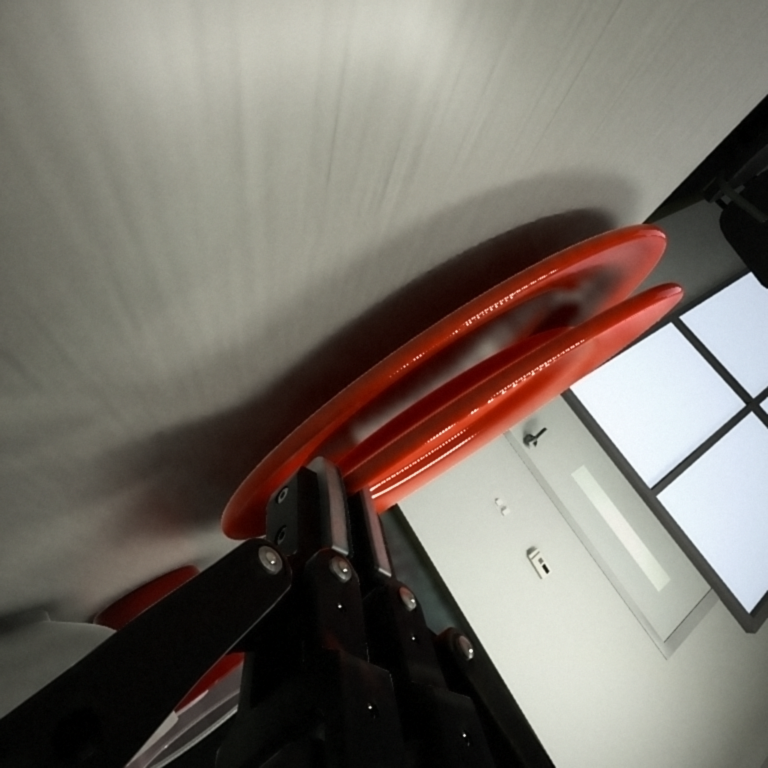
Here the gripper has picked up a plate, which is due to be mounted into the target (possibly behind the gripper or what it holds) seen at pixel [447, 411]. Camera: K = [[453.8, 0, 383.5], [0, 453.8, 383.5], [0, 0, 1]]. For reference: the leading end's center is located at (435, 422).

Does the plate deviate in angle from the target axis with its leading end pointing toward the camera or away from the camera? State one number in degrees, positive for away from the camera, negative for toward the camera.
0
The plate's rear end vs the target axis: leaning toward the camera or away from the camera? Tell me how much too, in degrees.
0°
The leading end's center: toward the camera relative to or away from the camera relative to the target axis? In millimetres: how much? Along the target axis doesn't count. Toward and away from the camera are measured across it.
Can't tell exactly from this view: somewhere between 7.0 mm toward and 10.0 mm away. A closer look or another angle would help.
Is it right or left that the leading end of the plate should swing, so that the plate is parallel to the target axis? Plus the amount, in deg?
0°
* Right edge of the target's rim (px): (637, 283)
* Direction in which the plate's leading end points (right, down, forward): [-0.53, -0.81, 0.26]
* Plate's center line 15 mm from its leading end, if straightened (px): (450, 444)
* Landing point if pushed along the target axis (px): (434, 420)
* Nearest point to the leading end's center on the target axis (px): (449, 412)
